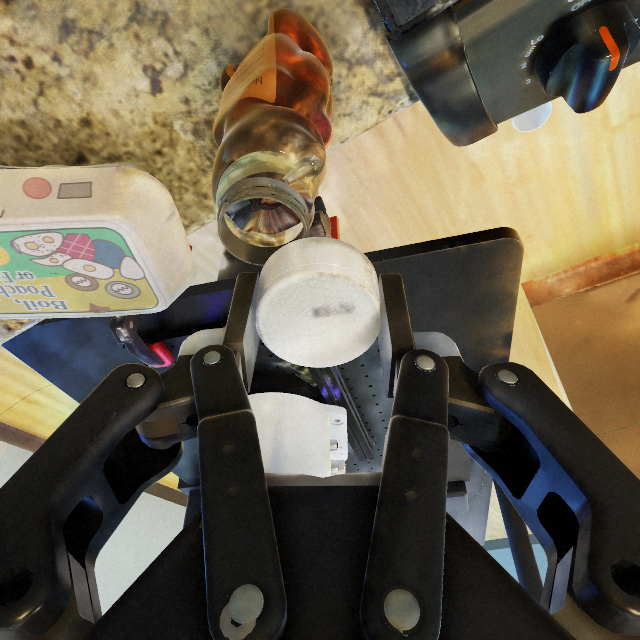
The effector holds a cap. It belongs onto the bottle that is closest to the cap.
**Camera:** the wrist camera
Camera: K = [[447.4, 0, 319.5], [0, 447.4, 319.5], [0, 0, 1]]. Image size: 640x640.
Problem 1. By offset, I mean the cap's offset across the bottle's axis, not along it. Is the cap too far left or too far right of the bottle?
right

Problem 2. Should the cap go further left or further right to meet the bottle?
left

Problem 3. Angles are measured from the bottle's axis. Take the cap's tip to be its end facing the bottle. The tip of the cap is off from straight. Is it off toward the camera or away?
away

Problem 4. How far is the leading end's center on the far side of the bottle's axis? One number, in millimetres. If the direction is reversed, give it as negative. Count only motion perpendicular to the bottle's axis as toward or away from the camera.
2

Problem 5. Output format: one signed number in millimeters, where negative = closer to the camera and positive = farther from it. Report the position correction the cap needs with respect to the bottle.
-2

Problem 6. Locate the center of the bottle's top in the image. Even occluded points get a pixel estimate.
(262,233)

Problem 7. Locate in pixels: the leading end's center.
(318,288)

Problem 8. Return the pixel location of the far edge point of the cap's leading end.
(313,333)

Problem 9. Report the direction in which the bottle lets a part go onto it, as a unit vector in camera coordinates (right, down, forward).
[-0.01, -0.77, 0.64]

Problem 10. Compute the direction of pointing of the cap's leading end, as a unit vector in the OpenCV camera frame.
[-0.01, -0.64, 0.77]

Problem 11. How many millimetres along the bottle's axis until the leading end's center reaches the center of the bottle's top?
25 mm

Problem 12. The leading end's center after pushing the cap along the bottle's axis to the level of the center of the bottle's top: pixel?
(317,241)
